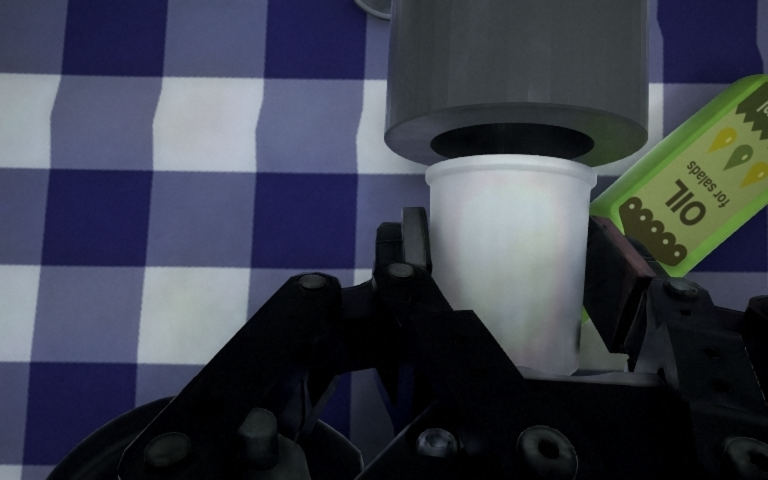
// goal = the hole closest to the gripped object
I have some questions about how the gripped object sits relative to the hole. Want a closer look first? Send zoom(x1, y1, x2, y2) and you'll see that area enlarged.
zoom(250, 0, 670, 420)
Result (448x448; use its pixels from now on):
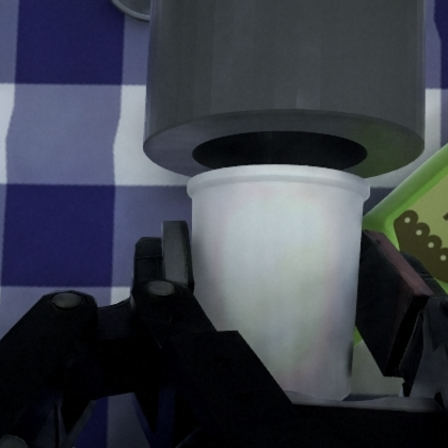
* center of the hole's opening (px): (277, 156)
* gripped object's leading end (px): (275, 186)
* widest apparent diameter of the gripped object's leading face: 182 px
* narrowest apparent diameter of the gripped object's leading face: 41 px
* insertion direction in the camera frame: [0.05, -0.99, 0.10]
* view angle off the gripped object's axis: 77 degrees
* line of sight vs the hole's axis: 75 degrees
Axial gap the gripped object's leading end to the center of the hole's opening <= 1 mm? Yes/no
no
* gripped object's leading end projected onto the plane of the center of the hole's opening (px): (277, 148)
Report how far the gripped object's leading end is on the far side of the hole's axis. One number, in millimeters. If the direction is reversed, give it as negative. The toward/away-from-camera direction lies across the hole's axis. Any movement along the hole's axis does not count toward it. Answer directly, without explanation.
-7.9
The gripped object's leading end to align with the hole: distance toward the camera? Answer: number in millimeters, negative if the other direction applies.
-7.9
